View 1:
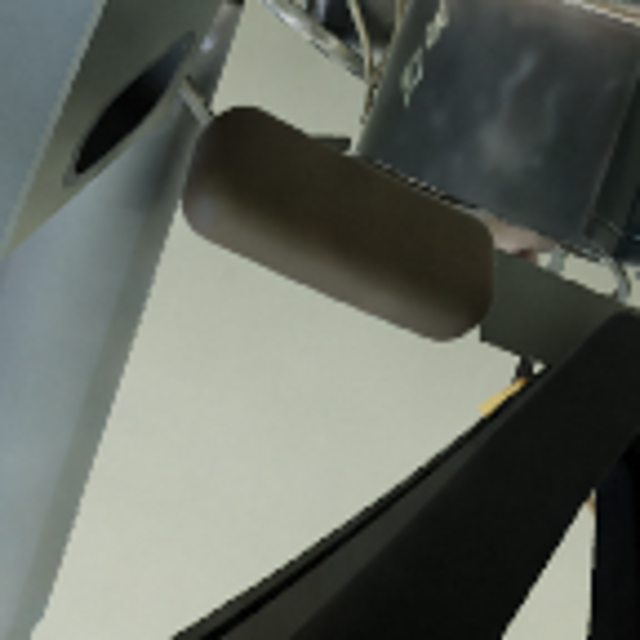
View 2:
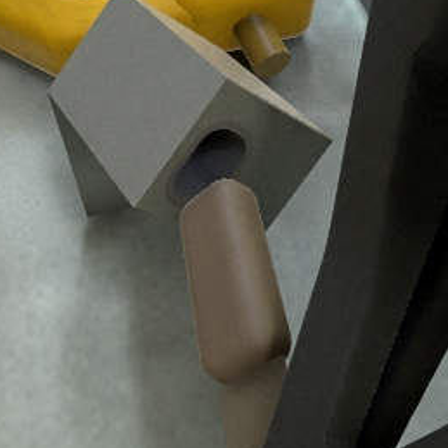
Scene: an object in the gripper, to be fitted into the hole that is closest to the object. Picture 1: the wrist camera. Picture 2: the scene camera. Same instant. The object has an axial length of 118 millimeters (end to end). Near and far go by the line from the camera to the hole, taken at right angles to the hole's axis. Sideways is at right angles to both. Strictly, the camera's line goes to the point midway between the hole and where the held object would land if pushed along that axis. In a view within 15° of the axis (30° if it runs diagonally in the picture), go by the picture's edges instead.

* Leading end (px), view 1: (196, 155)
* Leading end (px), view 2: (215, 195)

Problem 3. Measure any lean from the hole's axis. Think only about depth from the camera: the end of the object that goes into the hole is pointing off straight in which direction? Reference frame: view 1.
Toward the camera
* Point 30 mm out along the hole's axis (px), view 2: (308, 271)

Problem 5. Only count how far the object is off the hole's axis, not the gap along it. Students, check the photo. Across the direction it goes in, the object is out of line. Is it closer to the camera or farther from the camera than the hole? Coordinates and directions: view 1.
Farther
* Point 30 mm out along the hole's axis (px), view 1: (400, 299)
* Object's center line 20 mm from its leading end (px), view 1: (374, 241)
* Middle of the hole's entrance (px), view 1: (130, 109)
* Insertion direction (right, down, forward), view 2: [-0.50, -0.45, 0.74]
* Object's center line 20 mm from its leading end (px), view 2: (234, 294)
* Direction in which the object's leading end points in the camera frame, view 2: [-0.14, -0.65, 0.75]
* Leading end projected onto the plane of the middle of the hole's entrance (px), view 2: (195, 173)
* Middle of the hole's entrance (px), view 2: (210, 166)
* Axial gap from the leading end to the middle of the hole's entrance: 7 mm
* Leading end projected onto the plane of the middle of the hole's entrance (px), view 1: (138, 111)

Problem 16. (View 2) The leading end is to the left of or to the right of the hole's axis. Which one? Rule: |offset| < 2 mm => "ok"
Left

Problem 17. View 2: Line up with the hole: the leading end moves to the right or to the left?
Right
